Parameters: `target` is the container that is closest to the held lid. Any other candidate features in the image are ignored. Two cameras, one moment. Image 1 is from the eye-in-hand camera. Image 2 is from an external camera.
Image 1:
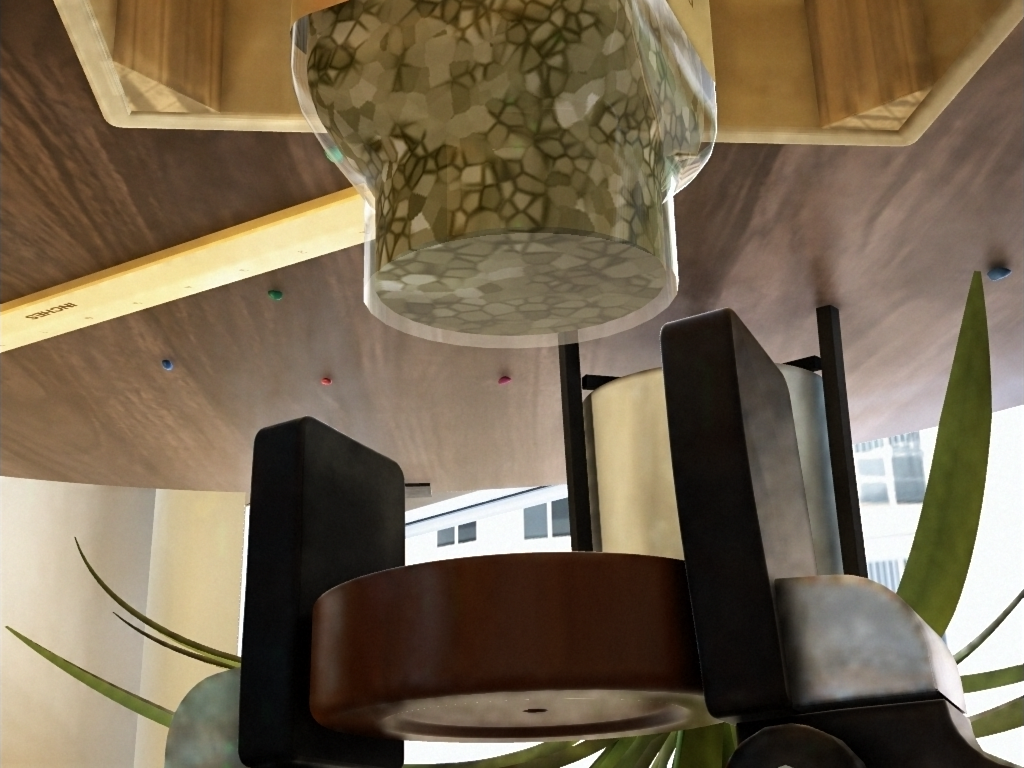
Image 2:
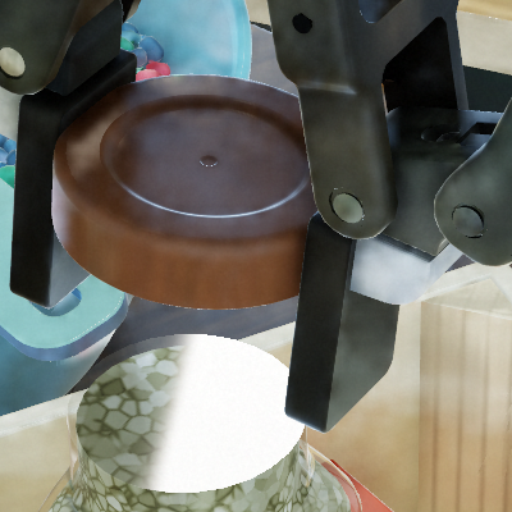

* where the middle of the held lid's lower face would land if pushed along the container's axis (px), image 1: (521, 285)
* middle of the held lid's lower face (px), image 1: (531, 604)
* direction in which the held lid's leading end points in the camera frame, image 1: [-0.02, -0.92, 0.39]
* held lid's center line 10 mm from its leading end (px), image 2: (208, 164)
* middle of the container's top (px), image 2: (186, 410)
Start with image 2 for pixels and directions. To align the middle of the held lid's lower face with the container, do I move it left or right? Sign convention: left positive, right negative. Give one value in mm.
+4
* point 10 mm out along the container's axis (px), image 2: (185, 361)
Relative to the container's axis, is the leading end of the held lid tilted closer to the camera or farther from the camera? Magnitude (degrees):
closer, 3 deg
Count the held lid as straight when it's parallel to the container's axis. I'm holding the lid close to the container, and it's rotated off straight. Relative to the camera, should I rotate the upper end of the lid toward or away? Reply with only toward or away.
toward
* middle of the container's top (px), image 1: (520, 298)
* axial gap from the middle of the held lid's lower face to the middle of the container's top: 36 mm
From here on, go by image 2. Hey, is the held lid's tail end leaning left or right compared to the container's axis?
right
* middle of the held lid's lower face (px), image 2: (204, 220)
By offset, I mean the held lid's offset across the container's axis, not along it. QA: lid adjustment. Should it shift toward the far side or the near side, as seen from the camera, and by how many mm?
Near side, 2 mm
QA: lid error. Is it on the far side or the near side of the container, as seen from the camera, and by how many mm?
Far side, 2 mm
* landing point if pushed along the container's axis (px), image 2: (209, 401)
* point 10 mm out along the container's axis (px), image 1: (523, 380)
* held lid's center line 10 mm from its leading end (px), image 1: (535, 703)
